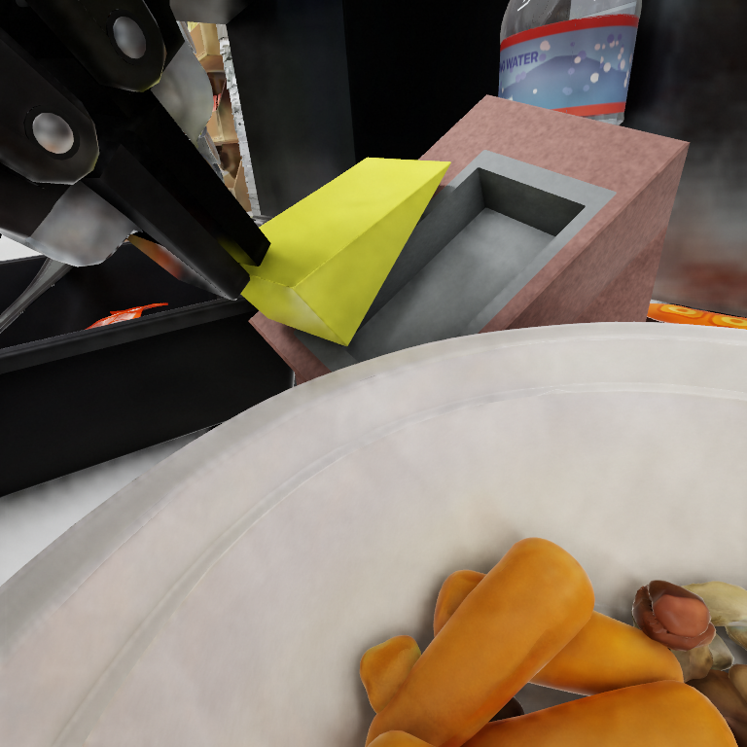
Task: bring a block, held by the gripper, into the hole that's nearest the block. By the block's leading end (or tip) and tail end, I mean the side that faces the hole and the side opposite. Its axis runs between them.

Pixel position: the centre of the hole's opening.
(441, 268)
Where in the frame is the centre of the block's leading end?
(358, 242)
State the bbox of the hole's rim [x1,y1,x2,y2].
[315, 166, 586, 396]
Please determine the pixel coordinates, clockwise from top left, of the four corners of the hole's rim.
(315, 322), (477, 166), (586, 206), (395, 396)
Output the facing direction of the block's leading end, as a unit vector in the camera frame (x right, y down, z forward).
[0.38, 0.40, 0.83]
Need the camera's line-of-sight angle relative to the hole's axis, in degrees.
43
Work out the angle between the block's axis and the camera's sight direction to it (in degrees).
48
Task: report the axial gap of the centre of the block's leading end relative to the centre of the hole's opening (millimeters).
5.9
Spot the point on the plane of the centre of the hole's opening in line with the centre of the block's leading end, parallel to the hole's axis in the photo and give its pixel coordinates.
(366, 256)
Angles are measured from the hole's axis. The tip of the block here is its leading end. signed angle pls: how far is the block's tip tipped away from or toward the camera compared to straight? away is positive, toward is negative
+3°
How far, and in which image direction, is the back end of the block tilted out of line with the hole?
2° to the left
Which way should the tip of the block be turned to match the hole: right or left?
Left
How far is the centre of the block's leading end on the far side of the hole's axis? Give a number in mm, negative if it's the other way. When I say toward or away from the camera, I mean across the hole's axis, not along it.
17.6
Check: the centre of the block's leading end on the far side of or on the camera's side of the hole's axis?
Far side
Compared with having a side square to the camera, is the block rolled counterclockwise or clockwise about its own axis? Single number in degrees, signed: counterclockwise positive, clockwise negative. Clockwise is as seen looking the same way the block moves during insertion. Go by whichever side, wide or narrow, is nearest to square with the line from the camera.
35
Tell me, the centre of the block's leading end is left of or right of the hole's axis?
Left
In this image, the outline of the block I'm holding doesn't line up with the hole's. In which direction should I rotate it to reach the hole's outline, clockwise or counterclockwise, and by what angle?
Clockwise, 18°.
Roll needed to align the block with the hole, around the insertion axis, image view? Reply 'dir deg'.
cw 18
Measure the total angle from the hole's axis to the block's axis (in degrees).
3
